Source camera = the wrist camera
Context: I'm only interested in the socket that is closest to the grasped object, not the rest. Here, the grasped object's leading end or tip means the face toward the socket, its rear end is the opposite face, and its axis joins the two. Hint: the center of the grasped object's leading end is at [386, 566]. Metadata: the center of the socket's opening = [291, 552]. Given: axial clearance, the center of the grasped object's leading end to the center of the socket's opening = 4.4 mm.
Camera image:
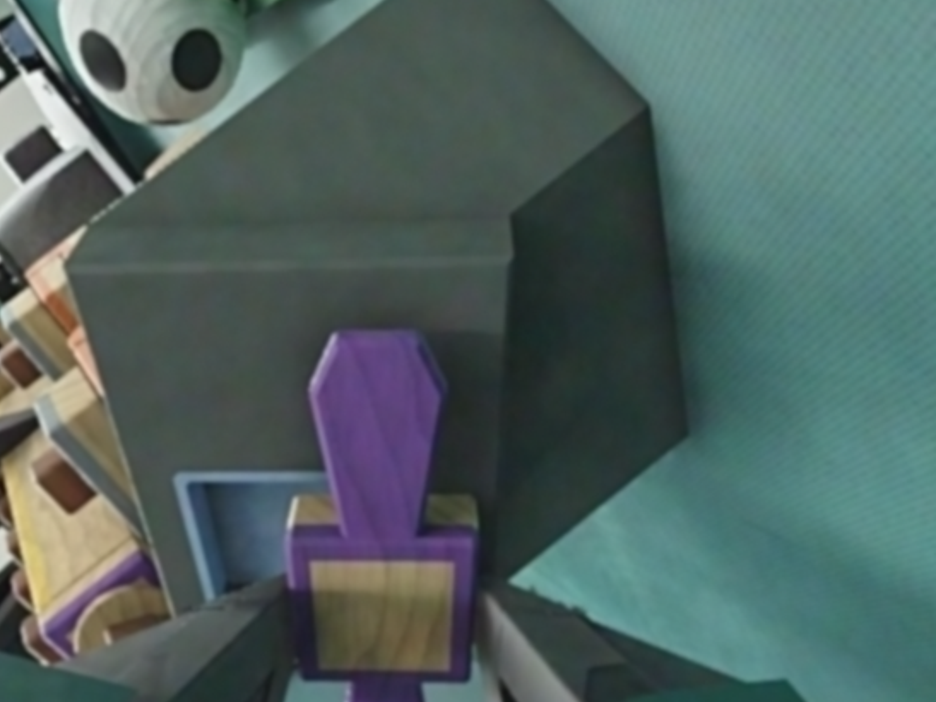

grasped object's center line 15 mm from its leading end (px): [383, 615]
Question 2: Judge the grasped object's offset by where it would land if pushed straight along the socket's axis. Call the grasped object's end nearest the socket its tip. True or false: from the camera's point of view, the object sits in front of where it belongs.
True
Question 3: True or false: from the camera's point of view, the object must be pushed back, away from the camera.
True
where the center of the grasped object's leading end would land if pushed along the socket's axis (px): [387, 550]
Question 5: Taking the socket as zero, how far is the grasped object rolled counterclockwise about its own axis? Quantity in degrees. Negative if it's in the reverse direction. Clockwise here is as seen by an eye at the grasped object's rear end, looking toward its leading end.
-1
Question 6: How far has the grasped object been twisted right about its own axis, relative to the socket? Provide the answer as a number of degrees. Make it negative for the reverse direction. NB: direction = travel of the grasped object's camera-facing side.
+1
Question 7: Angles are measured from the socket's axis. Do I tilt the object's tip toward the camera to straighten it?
Yes.
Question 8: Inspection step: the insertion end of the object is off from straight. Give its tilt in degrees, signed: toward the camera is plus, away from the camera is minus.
-8°
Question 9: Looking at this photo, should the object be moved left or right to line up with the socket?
It should be moved left.
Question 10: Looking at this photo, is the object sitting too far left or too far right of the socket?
It's sitting too far right.
